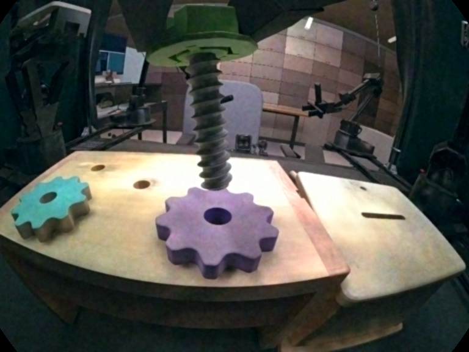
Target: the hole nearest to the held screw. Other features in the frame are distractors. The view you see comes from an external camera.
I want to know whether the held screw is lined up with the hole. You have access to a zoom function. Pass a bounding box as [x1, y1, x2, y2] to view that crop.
[120, 50, 360, 290]
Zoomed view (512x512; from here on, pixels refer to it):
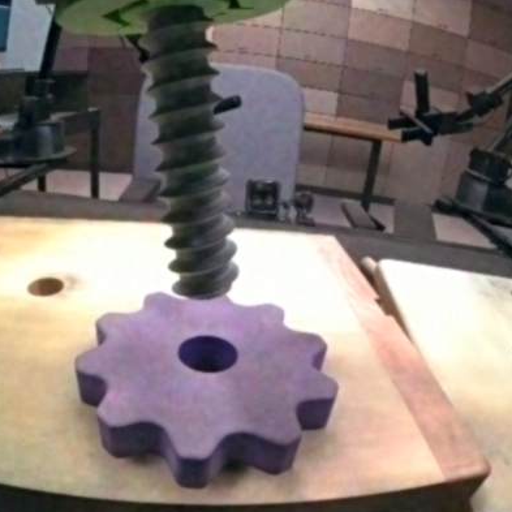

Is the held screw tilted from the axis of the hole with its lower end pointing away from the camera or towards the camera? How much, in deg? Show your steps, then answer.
If it were straight, the held screw would be seen about 61° from end-on
It's seen about 65° from end-on
Its top leans 65 - 61 = 4° away from the camera, so its lower end points towards the camera
=> towards, 4°

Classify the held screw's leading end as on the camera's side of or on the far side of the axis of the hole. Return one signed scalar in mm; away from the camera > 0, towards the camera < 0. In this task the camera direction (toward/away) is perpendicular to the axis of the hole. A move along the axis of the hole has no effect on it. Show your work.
Lower end at [203, 289], hole at [207, 352]
Gap along the axis ≈ 16.6 mm
Pushed straight in, it lands at [198, 364]
Its miss has a component of 12.7 px towards the camera
Scale that way ≈ 3.17 px/mm
Offset = 12.7 / 3.17 = 4.0 mm
=> -4.0

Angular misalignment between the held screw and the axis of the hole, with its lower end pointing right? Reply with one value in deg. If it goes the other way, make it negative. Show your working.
Lower end at [203, 289]
30 mm back along its center line: [180, 110]
If it were straight, that would be at [218, 109]
The difference has a component of 37.9 px left
At about 6.72 px/mm, that's 37.9 / 6.72 = 5.6 mm
Its top leans asin(5.6 / 30) = 11° that way, so its lower end points right
=> 11
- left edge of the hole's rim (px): [177, 350]
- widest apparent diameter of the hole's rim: 60 px
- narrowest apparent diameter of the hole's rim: 37 px
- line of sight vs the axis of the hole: 52°
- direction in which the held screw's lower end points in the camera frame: [0.08, 0.92, 0.39]
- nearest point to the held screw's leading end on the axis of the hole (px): [213, 279]
